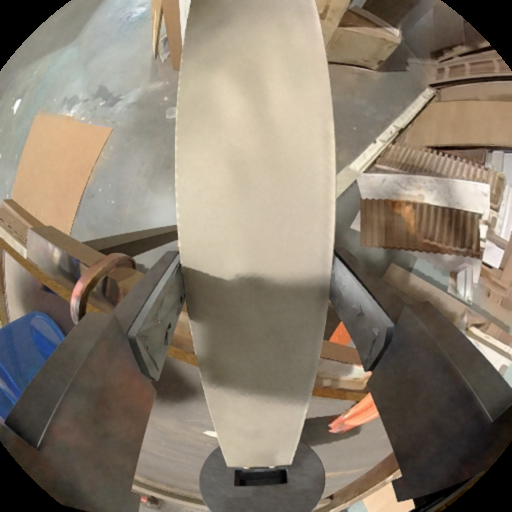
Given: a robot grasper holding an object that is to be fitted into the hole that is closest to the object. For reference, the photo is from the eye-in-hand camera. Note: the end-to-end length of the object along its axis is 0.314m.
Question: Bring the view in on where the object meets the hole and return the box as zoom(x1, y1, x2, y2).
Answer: zoom(130, 222, 420, 512)
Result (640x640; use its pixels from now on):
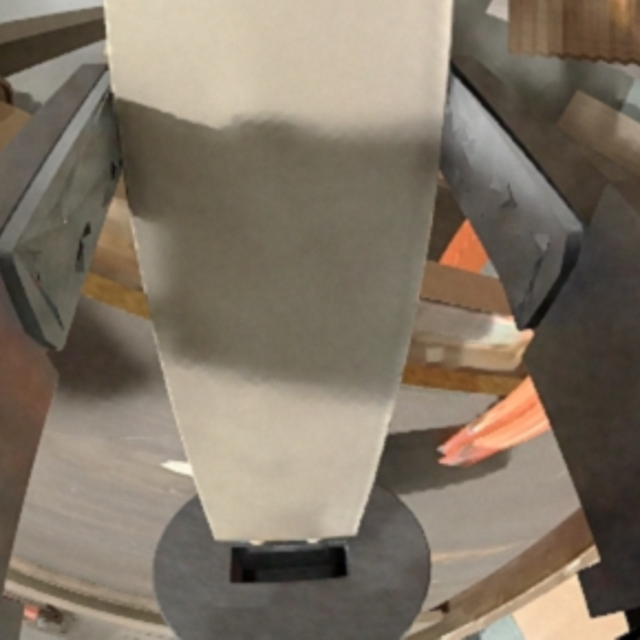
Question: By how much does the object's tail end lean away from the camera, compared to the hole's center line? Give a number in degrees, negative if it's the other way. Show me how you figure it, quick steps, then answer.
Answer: If it were straight, the object would be seen about 25° from end-on
It's seen about 20° from end-on
Its tail end leans 25 - 20 = 5° toward the camera, so its leading end points away from the camera
Final answer: -5
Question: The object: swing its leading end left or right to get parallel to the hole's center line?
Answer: right
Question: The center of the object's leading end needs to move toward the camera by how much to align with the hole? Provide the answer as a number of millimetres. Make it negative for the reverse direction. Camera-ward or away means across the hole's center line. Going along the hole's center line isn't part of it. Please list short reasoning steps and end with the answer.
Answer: Leading end at (285, 534), hole at (289, 563)
Gap along the axis ≈ 46.4 mm
Pushed straight in, it lands at (294, 572)
Its miss has a component of 10.1 px toward the camera
Scale that way ≈ 1.87 px/mm
Offset = 10.1 / 1.87 = 5.4 mm
Final answer: -5.4
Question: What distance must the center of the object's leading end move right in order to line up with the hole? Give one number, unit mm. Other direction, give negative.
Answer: -1.1
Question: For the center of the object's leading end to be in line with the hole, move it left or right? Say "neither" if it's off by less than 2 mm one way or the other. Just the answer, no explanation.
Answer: neither
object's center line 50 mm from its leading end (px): (284, 481)
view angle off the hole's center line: 21 degrees
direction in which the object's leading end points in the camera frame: [0.01, 0.96, 0.26]
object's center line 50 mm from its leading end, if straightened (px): (270, 471)
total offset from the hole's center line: 5.5 mm
